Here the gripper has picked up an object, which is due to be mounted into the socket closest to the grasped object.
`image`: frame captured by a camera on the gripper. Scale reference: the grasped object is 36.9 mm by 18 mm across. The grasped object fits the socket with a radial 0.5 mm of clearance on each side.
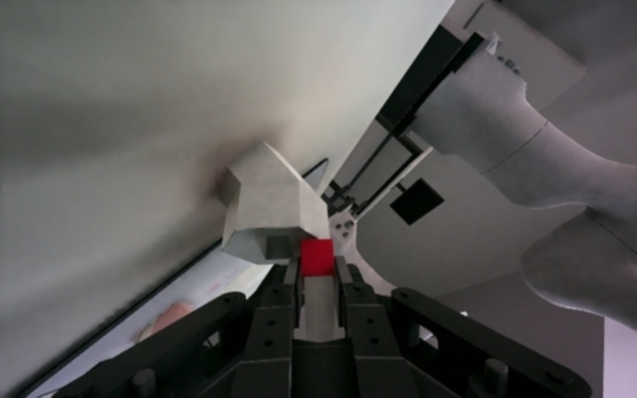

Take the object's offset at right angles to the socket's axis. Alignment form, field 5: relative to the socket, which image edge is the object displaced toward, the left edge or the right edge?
Right edge
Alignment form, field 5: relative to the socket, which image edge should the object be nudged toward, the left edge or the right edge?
Left edge
